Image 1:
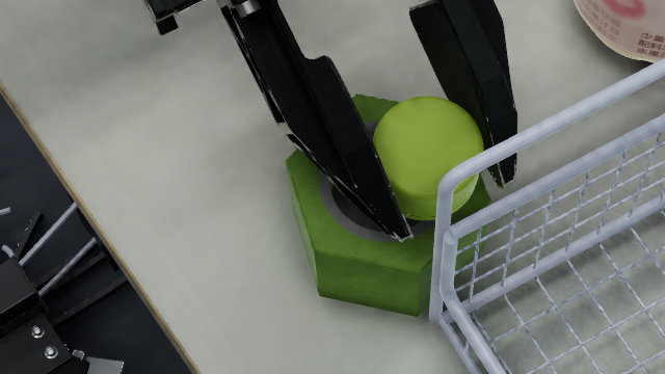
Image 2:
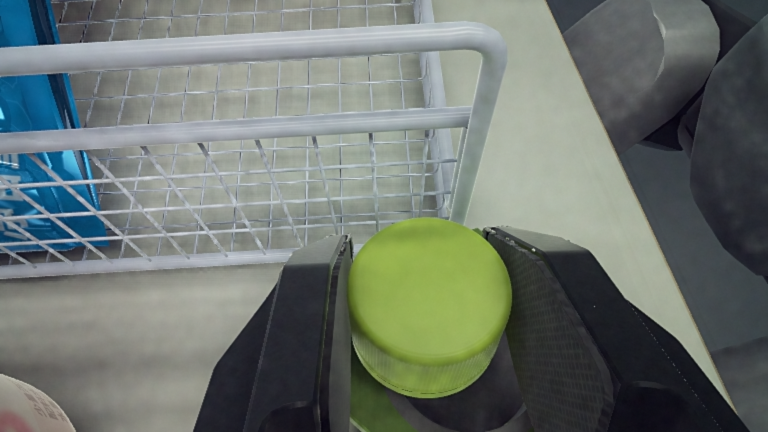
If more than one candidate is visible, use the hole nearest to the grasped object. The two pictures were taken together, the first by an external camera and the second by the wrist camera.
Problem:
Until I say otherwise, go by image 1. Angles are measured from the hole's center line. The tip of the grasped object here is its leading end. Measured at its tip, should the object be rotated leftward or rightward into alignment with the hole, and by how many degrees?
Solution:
Rightward, 3°
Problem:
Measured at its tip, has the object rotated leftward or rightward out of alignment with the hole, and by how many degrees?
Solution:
Leftward, 3°
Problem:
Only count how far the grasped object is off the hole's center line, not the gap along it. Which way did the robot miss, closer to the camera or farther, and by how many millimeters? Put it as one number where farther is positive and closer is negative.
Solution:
+1 mm
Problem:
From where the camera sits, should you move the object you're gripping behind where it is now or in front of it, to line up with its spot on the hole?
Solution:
In front
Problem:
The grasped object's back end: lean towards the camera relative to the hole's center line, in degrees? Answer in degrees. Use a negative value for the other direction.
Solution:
7
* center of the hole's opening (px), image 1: (387, 179)
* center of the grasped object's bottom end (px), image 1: (423, 169)
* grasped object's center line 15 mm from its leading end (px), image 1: (427, 149)
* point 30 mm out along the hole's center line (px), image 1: (386, 125)
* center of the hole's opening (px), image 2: (466, 349)
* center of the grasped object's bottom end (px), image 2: (423, 324)
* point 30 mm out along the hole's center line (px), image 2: (490, 305)
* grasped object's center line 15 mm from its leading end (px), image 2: (428, 290)
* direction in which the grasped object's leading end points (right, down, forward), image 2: [0.01, 0.58, 0.81]
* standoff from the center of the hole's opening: 0.5 cm
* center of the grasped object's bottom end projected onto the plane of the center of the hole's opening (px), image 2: (422, 330)
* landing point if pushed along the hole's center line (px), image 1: (422, 177)
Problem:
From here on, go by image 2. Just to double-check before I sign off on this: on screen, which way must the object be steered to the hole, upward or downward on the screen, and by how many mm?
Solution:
Downward, 4 mm
